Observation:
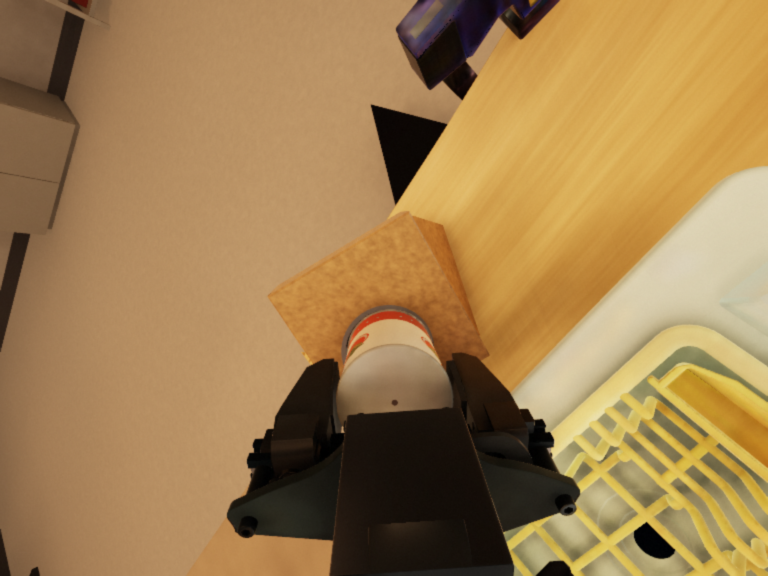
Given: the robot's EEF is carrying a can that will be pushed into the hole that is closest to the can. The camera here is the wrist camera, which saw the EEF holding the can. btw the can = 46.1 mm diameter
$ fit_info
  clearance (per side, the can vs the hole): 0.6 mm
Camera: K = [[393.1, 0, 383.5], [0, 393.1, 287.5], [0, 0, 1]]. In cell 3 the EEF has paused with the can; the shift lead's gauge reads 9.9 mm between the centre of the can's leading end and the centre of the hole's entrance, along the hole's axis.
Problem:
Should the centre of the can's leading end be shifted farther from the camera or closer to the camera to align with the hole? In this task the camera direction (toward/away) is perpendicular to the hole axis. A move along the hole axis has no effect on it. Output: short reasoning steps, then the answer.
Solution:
Leading end at (390, 351), hole at (388, 350)
Gap along the axis ≈ 9.9 mm
Pushed straight in, it lands at (388, 345)
Its miss has a component of 5.0 px closer to the camera
Scale that way ≈ 1.69 px/mm
Offset = 5.0 / 1.69 = 3.0 mm
So: farther
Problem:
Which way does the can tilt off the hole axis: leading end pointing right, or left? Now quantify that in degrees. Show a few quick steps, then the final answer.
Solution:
Leading end at (390, 351)
50 mm back along its center line: (393, 391)
If it were straight, that would be at (403, 391)
The difference has a component of 9.4 px left
At about 2.43 px/mm, that's 9.4 / 2.43 = 3.9 mm
Its rear end leans asin(3.9 / 50) = 4° that way, so its leading end points right
So: right, 4°
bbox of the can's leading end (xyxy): [347, 309, 433, 391]
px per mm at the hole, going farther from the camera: 1.7
